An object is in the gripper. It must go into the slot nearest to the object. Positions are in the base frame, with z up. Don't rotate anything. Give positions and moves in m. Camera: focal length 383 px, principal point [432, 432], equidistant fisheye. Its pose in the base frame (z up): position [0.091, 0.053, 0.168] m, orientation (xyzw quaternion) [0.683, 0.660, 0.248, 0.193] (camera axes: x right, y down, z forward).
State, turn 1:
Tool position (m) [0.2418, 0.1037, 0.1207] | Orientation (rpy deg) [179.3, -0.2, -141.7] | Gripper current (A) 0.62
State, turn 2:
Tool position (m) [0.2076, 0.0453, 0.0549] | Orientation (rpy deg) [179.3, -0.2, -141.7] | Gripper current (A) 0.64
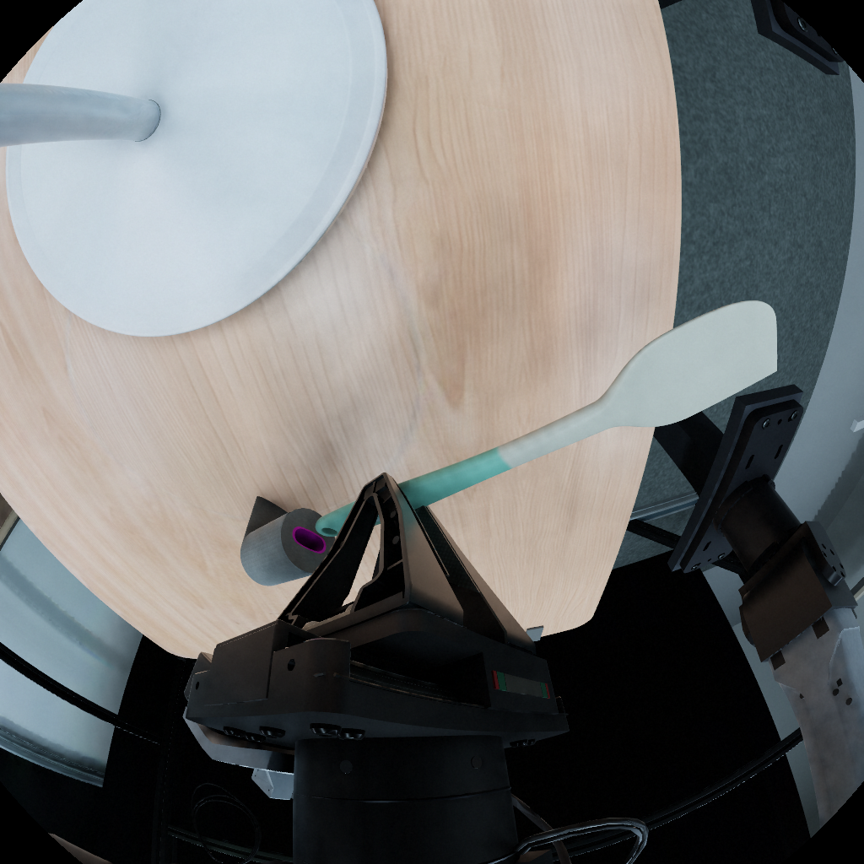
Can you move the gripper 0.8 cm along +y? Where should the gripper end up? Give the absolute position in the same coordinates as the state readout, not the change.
[0.2076, 0.0533, 0.0549]

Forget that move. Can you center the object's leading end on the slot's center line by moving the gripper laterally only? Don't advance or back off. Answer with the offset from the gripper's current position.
[0.0005, -0.0005, 0.0035]

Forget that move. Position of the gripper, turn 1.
[0.2418, 0.1037, 0.1207]
